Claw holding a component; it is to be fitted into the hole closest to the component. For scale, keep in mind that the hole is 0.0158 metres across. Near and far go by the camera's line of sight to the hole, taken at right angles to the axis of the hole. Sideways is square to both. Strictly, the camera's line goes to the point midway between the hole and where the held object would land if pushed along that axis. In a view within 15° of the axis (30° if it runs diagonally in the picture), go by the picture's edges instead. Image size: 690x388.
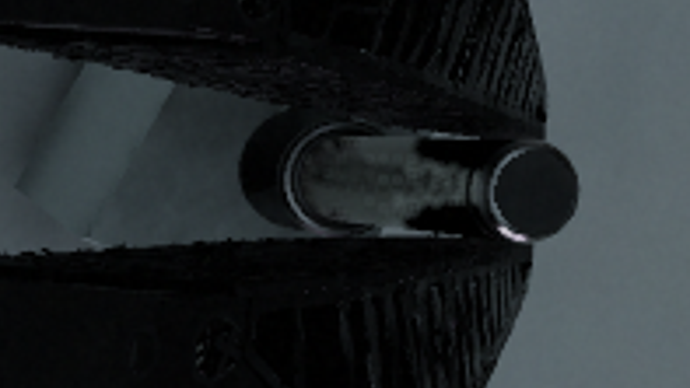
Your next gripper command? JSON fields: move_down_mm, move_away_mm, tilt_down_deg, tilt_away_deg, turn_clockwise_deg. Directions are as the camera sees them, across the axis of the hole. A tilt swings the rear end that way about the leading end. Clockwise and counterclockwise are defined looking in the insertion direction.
{"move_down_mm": 0.3, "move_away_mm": -3.5, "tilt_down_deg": 6, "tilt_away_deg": 2, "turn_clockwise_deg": 0}
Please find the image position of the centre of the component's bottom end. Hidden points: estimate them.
(338, 178)
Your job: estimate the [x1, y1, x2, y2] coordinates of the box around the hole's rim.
[239, 106, 371, 229]
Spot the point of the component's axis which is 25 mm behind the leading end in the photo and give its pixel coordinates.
(413, 183)
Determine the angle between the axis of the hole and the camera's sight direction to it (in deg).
18
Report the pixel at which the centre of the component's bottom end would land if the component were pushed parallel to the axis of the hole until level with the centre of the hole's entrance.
(334, 176)
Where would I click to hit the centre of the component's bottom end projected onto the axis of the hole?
(311, 169)
